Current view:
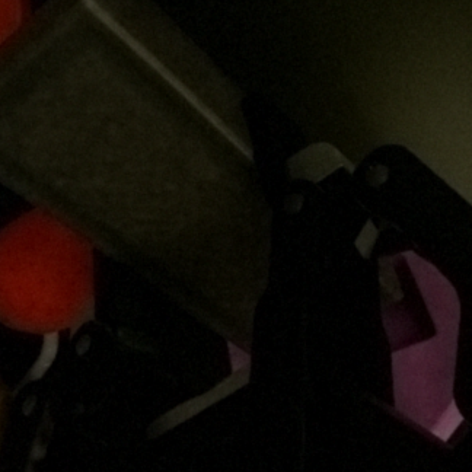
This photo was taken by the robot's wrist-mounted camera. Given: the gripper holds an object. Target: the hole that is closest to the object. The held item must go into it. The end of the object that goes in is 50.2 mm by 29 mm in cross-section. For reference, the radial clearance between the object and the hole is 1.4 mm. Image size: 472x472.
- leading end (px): (331, 303)
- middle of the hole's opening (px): (345, 320)
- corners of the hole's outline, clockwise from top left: (264, 307), (402, 252), (438, 335), (284, 393)
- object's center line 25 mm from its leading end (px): (284, 264)
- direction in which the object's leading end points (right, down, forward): [0.62, 0.61, 0.49]
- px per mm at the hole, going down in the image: 2.9
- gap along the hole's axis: 9.4 mm
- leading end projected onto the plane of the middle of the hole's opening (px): (339, 314)

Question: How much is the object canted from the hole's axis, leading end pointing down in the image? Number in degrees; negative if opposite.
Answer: 10

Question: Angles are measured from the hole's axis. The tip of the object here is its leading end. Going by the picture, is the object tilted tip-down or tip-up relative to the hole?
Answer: tip-down

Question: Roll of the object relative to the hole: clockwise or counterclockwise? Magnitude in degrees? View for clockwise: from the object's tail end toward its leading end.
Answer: counterclockwise, 1°

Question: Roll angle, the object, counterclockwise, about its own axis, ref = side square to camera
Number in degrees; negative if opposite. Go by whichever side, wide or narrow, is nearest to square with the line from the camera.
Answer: -28

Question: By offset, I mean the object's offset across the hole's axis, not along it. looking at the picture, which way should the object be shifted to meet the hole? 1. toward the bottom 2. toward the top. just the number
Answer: 1

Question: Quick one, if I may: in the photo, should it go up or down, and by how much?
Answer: Down, 2.2 mm

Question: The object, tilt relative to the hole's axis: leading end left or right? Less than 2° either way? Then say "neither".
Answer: right

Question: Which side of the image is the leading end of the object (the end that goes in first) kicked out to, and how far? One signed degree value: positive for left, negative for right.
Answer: -18°

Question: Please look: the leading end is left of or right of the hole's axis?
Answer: left

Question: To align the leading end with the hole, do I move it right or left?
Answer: right
